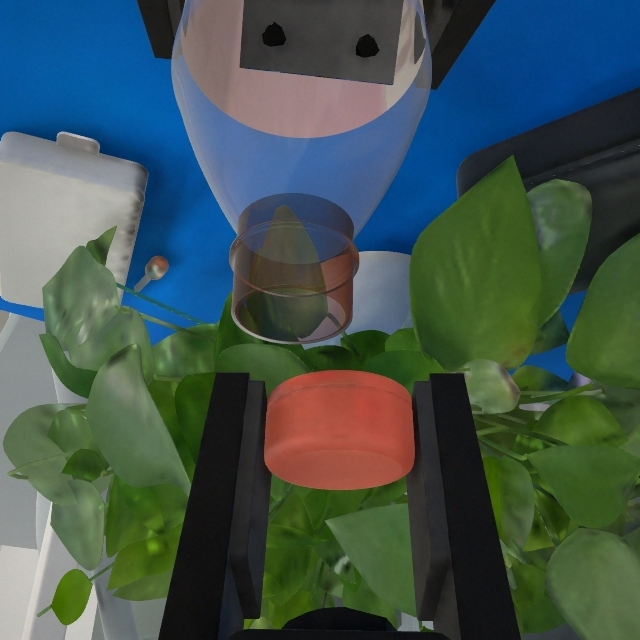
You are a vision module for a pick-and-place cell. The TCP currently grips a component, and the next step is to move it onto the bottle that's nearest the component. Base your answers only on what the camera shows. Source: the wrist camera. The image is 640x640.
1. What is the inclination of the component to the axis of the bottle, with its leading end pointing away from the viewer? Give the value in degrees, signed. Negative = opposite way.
1

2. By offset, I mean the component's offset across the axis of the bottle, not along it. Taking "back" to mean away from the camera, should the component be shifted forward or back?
forward

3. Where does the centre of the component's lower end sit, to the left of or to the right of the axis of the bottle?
Right

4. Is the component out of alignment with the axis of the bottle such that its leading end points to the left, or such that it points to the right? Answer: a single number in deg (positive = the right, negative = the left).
-1
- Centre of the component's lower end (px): x=339, y=400
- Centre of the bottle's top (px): x=291, y=316
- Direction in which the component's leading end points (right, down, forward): [0.01, -0.86, 0.51]
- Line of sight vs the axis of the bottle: 60 degrees
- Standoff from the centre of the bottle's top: 15.5 mm
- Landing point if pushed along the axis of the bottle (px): x=340, y=334
